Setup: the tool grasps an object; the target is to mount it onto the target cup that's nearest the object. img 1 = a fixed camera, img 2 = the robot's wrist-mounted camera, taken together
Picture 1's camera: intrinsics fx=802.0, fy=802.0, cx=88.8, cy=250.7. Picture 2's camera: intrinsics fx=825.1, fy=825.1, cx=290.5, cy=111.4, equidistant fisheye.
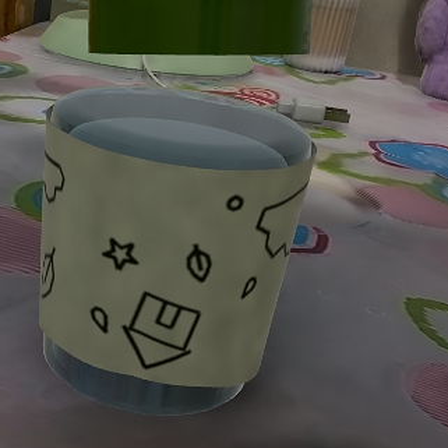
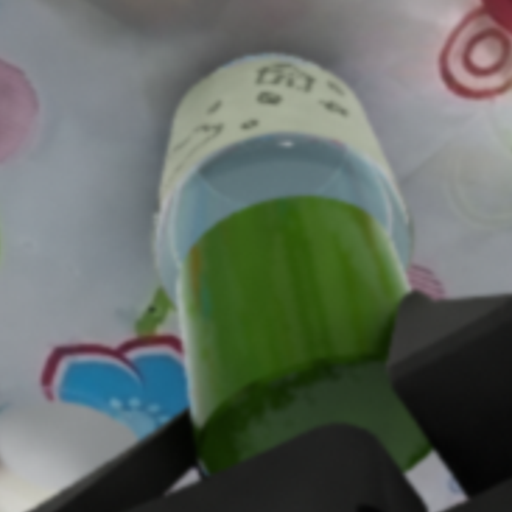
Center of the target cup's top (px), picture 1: (182, 113)
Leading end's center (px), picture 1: (197, 52)
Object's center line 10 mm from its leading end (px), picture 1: (198, 9)
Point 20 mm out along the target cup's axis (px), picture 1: (195, 31)
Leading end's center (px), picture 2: (288, 282)
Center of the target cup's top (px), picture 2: (285, 258)
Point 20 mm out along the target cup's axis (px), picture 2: (291, 306)
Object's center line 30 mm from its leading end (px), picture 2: (313, 382)
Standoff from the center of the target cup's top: 15.7 mm
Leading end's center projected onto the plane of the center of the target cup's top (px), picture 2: (283, 246)
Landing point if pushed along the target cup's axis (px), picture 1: (186, 117)
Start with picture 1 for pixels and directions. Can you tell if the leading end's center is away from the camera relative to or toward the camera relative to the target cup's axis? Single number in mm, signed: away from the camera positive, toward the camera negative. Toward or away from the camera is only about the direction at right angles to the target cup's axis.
-3.5
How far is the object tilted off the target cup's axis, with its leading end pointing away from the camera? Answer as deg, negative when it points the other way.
-8
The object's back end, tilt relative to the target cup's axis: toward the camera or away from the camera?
Away
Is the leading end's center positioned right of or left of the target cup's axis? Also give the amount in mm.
Right, 1.2 mm
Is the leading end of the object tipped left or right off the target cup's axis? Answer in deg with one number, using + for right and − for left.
7
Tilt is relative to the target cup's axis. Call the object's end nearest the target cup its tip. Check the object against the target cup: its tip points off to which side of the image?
Right
